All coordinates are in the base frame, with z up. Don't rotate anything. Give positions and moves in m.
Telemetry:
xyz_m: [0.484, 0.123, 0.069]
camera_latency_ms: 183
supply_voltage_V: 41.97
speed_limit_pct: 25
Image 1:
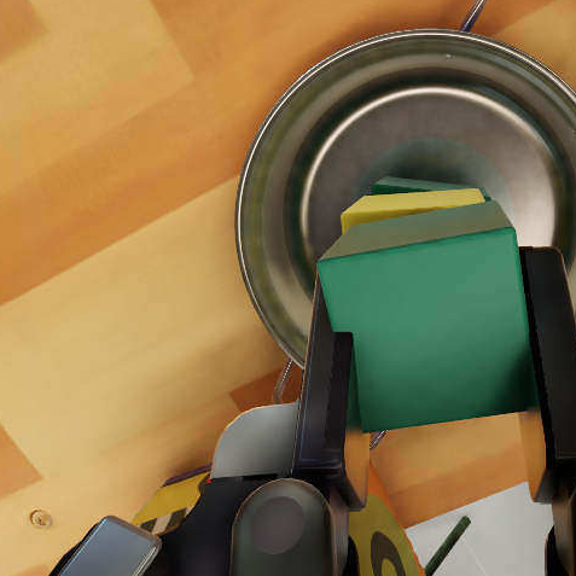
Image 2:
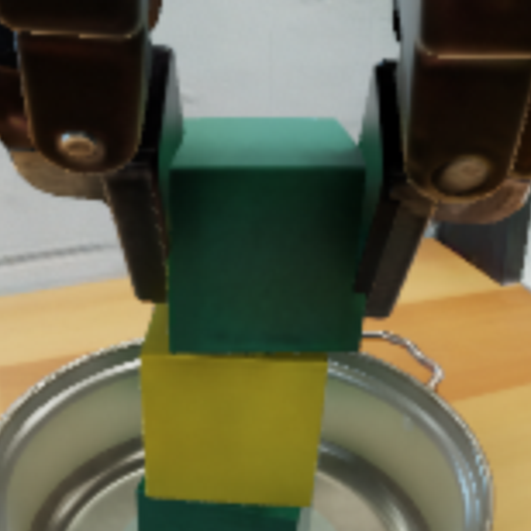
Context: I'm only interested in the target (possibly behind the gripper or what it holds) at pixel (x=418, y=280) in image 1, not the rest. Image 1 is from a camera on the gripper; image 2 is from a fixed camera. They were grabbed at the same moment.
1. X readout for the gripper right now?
0.484
